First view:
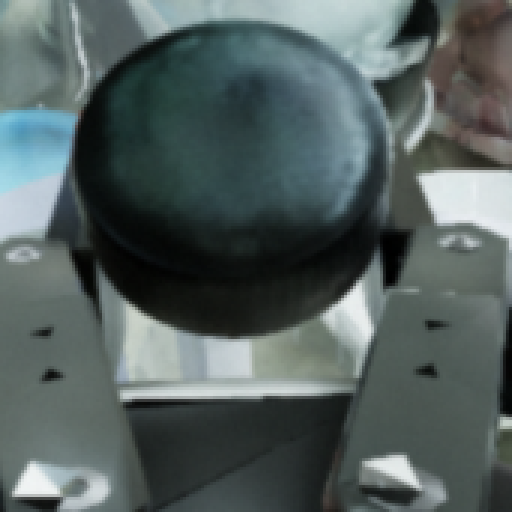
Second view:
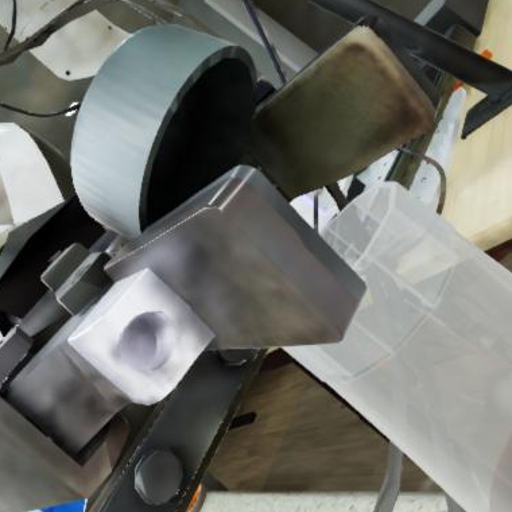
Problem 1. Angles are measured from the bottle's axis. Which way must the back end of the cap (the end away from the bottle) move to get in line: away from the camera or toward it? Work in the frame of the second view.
Toward it
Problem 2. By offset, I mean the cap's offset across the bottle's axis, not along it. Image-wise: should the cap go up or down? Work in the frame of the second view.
Down
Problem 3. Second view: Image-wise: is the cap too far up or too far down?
Too far up
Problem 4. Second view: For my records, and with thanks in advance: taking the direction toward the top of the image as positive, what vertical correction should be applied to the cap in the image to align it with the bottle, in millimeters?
-1 mm
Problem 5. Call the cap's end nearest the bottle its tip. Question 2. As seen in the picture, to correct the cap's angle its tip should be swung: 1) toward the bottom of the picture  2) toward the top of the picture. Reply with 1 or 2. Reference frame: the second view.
1
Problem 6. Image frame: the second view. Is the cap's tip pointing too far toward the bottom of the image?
No
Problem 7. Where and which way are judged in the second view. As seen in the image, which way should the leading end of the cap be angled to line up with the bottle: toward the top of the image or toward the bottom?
bottom
